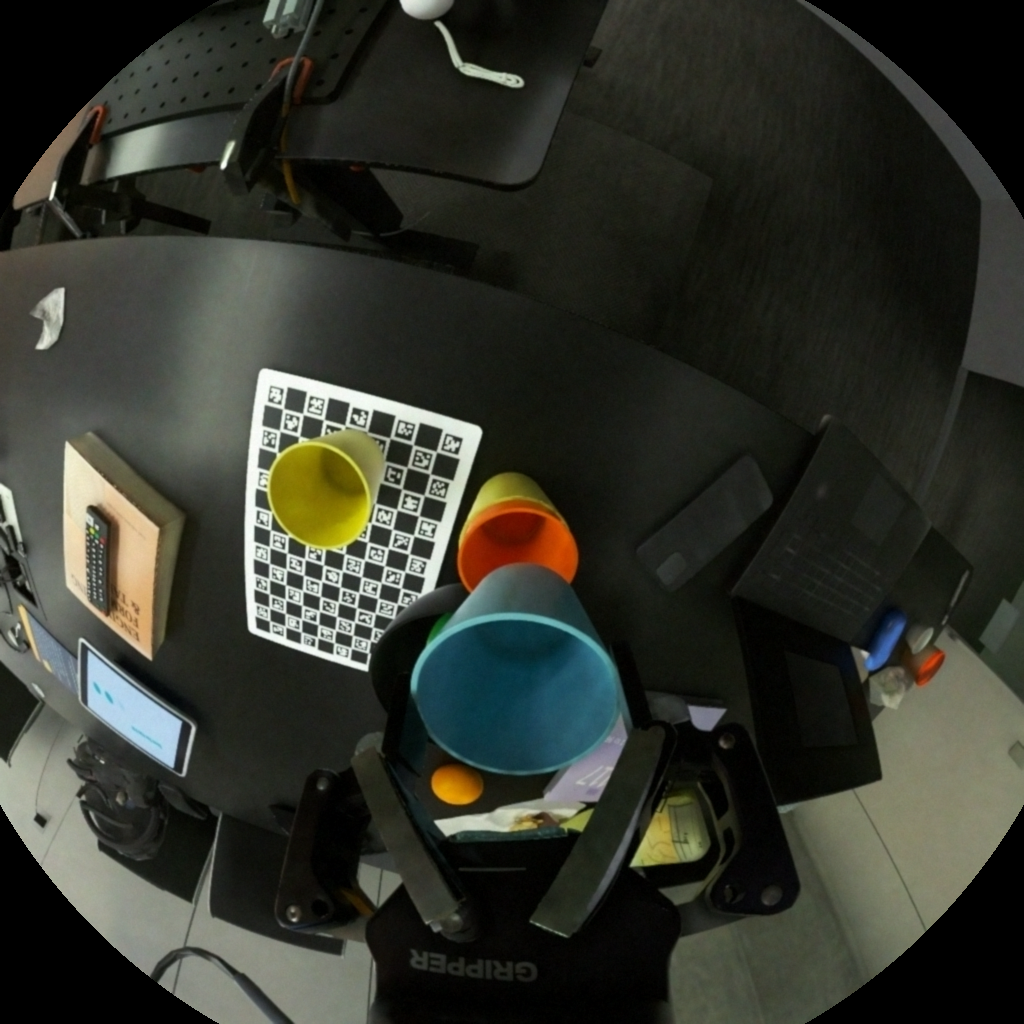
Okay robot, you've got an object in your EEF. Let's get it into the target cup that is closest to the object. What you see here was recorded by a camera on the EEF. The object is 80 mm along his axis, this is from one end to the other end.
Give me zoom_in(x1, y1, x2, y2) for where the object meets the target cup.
zoom_in(380, 470, 710, 800)
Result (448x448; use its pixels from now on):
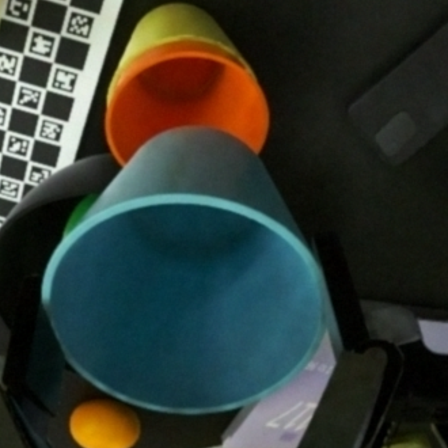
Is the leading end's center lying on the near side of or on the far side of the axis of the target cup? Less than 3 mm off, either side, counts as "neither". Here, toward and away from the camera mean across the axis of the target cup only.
neither
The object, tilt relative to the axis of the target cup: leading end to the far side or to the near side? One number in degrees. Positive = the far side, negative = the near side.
13
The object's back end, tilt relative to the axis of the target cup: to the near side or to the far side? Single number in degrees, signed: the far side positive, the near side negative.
-13
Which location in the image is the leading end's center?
x=196, y=192
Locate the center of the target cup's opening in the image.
x=187, y=127
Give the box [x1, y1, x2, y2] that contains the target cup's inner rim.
[111, 57, 263, 187]
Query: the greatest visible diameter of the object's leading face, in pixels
144 px
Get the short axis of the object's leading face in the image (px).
128 px
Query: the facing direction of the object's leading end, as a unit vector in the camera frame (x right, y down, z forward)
[0.07, -0.21, 0.98]
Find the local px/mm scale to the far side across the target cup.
1.8
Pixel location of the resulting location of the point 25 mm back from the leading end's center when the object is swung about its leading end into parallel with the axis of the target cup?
x=201, y=235
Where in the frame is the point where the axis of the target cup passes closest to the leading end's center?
x=195, y=192
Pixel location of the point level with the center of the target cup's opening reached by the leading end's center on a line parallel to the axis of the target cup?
x=188, y=127
